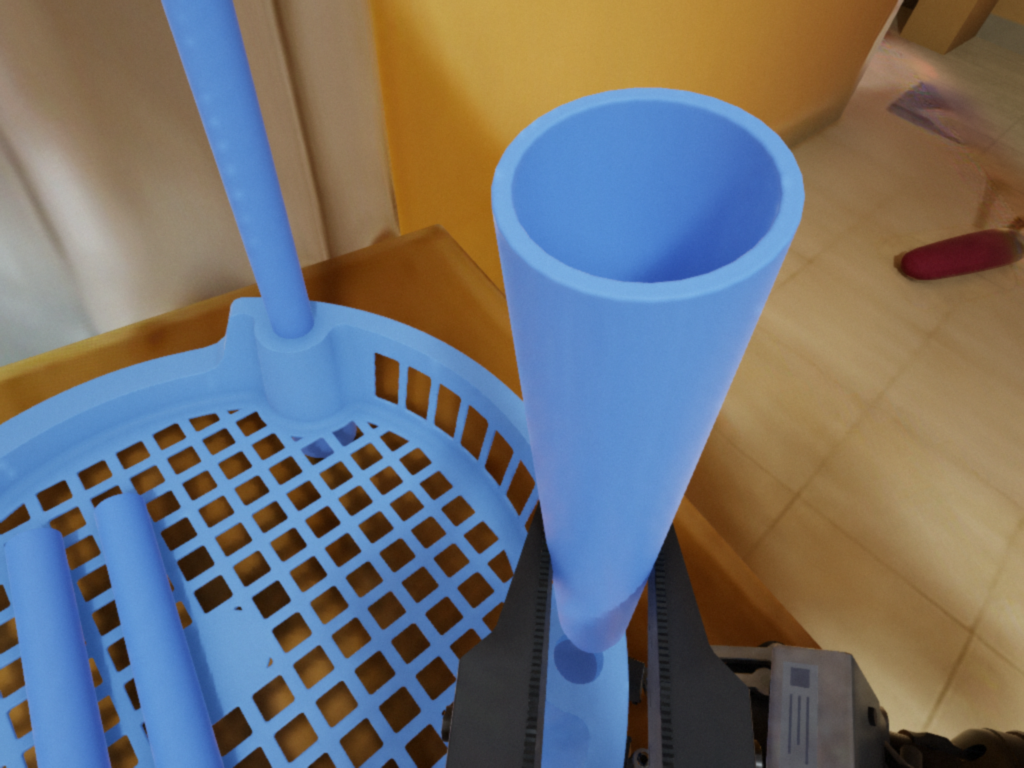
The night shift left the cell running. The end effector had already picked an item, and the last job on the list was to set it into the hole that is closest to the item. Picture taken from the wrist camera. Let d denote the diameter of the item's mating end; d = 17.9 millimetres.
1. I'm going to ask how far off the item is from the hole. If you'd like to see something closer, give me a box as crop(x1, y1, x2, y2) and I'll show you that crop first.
crop(470, 500, 710, 740)
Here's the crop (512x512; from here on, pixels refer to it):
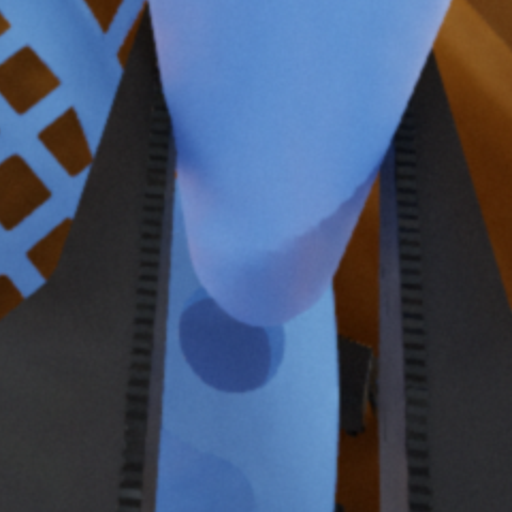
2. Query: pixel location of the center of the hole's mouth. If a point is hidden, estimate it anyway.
[231, 334]
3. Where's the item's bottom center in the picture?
[260, 264]
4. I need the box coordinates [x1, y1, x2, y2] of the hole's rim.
[178, 279, 284, 392]
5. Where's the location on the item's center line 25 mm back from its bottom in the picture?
[264, 234]
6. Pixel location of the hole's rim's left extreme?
[178, 333]
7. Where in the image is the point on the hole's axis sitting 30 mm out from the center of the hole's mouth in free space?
[264, 286]
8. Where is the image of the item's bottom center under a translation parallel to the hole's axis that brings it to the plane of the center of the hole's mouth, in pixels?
[224, 320]
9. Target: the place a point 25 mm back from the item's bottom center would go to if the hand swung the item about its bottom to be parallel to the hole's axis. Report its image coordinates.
[294, 212]
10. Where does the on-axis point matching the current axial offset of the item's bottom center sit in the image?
[269, 279]
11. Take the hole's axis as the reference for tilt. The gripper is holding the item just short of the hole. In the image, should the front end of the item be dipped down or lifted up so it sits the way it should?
down
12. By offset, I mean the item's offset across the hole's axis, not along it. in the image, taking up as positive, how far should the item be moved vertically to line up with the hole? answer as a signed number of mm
-2.2 mm
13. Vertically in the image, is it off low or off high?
High
